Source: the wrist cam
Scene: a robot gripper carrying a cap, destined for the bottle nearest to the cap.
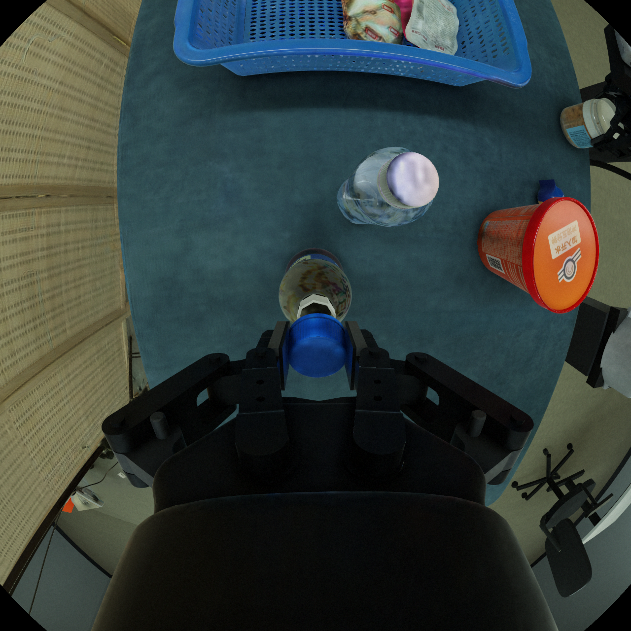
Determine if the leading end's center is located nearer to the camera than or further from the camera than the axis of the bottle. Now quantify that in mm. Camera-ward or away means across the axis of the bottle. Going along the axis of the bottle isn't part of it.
Nearer, 0.1 mm

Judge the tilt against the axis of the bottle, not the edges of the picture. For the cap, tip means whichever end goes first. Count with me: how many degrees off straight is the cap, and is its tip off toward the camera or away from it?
17 degrees, toward the camera.

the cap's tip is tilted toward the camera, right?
yes

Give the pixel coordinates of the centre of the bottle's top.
(316, 319)

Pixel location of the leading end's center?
(316, 335)

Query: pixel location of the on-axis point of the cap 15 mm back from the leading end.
(317, 355)

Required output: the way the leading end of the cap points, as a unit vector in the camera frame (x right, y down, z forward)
[-0.02, -0.59, 0.81]

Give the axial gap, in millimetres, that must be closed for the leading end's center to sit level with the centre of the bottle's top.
27.3 mm

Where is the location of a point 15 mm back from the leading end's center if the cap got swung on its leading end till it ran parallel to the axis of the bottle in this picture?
(317, 347)

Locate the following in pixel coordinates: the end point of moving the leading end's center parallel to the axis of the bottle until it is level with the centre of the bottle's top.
(316, 318)
